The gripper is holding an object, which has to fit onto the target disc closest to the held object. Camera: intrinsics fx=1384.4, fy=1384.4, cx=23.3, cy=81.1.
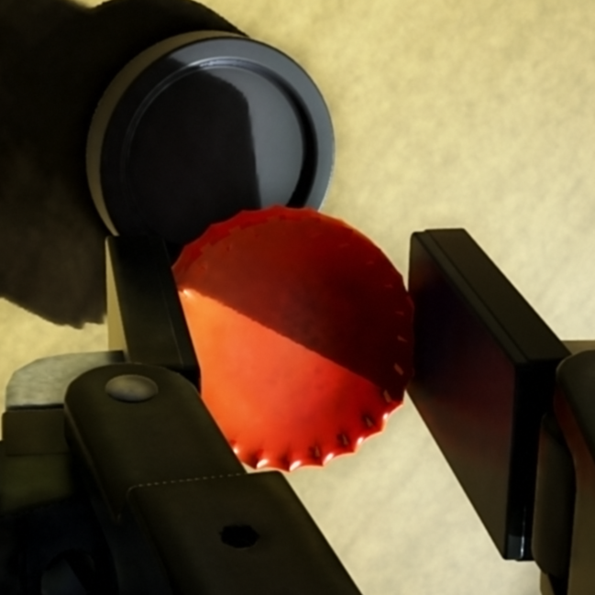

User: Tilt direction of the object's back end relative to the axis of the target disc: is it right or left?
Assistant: left
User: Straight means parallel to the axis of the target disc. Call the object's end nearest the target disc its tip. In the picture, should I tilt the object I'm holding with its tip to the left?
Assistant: Yes
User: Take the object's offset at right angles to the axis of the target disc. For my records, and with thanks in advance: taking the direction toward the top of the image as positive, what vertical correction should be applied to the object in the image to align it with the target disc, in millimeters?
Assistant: +19.7 mm
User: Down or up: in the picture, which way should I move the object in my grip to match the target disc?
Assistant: up
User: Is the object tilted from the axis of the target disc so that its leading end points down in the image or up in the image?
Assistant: down
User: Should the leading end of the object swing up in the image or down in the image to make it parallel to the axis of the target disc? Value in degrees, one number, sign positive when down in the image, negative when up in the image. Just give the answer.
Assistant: -2
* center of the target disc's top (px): (221, 161)
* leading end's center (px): (277, 329)
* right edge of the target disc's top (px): (337, 155)
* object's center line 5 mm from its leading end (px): (285, 342)
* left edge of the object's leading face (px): (148, 331)
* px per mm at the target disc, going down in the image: 7.7
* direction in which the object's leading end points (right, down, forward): [-0.02, -0.13, 0.99]
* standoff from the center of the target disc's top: 8.5 mm
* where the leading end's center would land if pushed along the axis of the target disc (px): (249, 308)
